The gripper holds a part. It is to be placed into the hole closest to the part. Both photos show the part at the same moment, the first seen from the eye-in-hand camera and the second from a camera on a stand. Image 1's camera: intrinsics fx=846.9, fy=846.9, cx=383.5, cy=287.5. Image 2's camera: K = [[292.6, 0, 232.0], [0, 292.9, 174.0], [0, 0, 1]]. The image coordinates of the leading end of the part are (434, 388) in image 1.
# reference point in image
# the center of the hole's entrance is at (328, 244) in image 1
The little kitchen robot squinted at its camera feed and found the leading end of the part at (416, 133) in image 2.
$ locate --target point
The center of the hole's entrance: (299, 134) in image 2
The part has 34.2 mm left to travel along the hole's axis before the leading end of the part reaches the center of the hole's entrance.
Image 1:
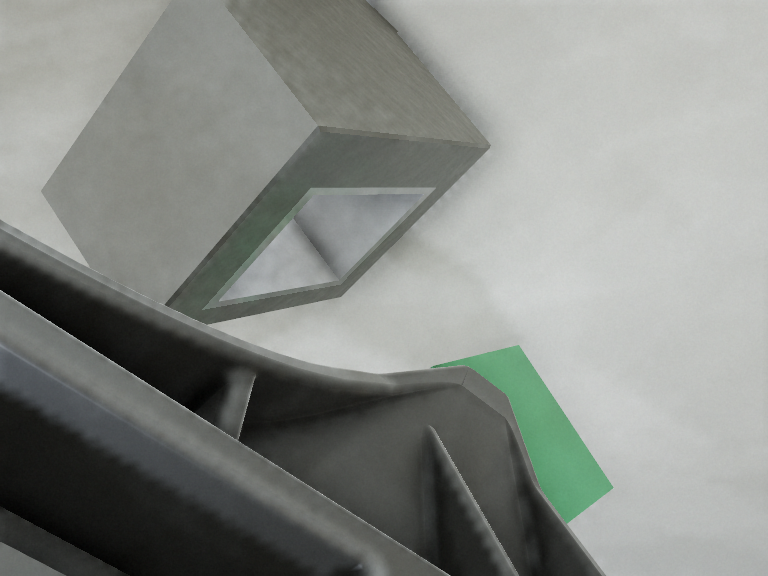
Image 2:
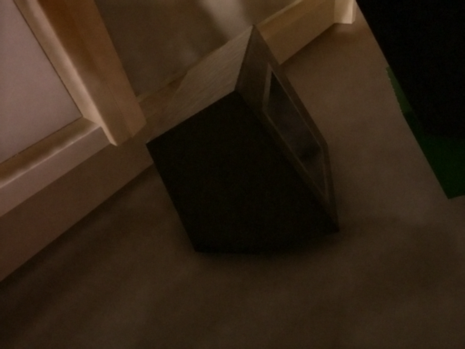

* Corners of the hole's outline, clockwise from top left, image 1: (313, 195), (424, 193), (339, 280), (217, 301)
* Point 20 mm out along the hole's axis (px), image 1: (386, 322)
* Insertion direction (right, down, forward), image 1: [-0.58, -0.77, 0.24]
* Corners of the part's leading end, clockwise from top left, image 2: (385, 68), (426, 146), (448, 199), (402, 114)
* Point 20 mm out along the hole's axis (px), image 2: (352, 109)
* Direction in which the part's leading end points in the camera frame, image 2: [-0.74, 0.35, 0.57]
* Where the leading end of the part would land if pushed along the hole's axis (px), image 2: (316, 171)
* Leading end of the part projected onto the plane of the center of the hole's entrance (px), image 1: (341, 262)
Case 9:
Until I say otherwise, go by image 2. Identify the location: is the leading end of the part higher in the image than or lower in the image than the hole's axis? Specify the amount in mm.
Lower, 15.3 mm
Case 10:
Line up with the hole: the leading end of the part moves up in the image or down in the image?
Up
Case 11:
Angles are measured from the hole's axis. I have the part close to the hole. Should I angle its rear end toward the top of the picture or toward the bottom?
Bottom
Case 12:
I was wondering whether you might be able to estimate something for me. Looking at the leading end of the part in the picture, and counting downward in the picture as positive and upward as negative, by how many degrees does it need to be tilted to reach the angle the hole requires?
-1.7°
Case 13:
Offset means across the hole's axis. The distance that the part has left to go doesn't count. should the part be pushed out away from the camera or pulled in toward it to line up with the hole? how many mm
pulled in toward the camera, 2.1 mm
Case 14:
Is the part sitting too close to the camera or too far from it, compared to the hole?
Too far
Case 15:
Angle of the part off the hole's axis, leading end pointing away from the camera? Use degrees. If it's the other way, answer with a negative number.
5.3
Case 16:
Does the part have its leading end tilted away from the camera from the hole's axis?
Yes
